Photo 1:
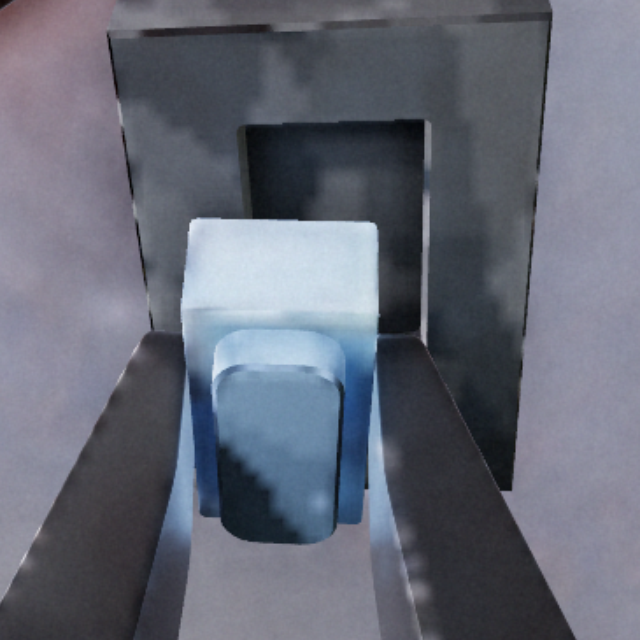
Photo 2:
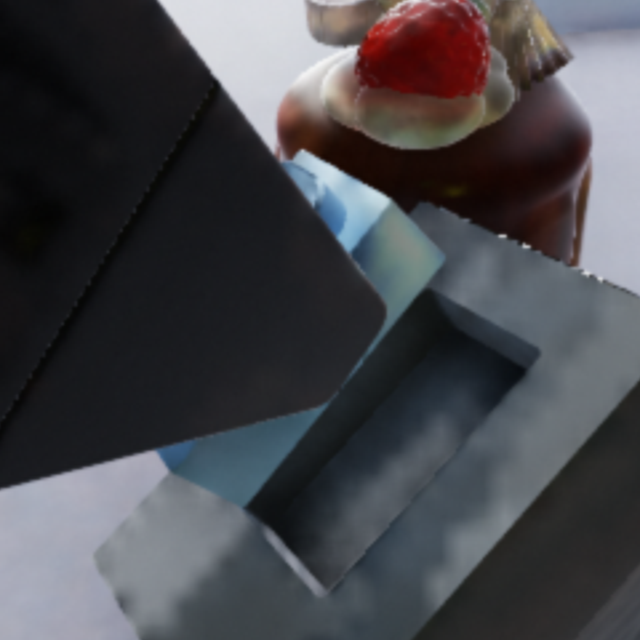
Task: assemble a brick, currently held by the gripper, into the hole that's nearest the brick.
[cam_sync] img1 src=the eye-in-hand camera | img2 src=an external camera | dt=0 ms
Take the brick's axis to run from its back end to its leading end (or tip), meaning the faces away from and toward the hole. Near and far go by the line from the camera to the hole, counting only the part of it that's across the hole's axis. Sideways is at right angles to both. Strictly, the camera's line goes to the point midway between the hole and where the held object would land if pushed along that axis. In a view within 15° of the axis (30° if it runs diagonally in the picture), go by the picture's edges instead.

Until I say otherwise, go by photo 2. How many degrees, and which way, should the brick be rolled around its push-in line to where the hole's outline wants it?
3.2° counterclockwise.
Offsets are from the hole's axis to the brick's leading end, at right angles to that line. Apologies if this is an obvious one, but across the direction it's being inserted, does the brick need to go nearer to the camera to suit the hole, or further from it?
nearer
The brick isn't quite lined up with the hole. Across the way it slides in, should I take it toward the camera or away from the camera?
toward
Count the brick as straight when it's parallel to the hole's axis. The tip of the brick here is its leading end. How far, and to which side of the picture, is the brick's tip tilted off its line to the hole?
8.5° to the right
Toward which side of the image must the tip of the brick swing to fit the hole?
Left
